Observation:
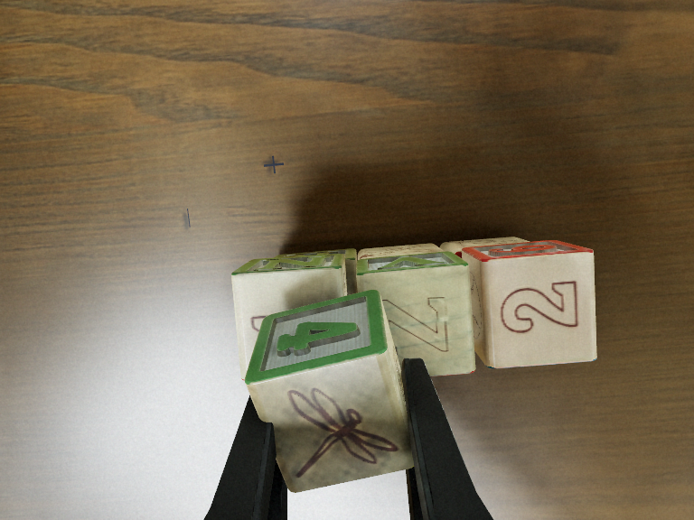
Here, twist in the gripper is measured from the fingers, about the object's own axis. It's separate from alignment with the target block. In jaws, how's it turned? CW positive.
-12°
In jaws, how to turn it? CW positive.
+12°
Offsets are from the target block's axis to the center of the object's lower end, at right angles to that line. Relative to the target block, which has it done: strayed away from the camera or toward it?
away
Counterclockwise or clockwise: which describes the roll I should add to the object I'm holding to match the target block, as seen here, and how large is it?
Clockwise, 11°.
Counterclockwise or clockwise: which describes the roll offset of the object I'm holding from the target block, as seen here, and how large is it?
Counterclockwise, 11°.
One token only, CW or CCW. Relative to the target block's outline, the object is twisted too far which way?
CCW
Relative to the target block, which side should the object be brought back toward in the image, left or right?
Left
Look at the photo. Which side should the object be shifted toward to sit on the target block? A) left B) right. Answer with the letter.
A
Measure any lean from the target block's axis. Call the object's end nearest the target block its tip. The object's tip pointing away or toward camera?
toward
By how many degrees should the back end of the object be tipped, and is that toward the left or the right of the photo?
5°, toward the left.
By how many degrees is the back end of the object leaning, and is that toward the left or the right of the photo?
5°, toward the right.
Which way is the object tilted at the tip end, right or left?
Left
